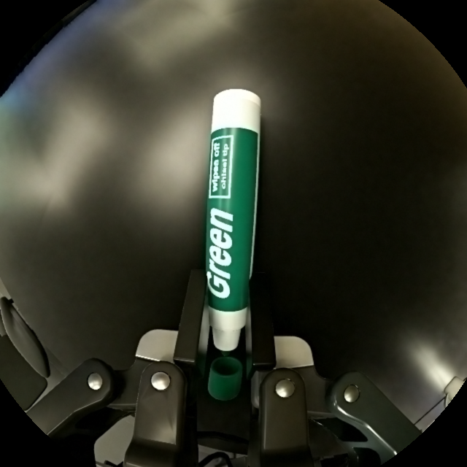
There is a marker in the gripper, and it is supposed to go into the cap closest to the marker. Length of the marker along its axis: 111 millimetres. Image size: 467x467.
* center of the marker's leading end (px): x=225, y=354
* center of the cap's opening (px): x=226, y=365
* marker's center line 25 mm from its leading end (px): x=227, y=312
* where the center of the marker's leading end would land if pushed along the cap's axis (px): x=225, y=366
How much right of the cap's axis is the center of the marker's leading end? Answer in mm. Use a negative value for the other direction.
-0.7
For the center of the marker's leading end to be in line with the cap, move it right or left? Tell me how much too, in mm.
0.7 mm right
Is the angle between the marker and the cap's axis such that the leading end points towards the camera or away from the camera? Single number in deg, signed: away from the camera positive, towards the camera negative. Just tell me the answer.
-0.2
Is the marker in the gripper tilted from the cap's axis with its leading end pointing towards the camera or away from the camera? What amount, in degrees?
0.2 degrees towards
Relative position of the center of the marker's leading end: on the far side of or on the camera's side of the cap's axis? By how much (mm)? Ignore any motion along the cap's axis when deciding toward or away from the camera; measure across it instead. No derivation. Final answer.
0.6 mm to the camera's side
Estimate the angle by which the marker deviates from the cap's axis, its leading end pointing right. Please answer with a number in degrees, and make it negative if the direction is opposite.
-0.5
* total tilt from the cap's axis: 0.6 degrees
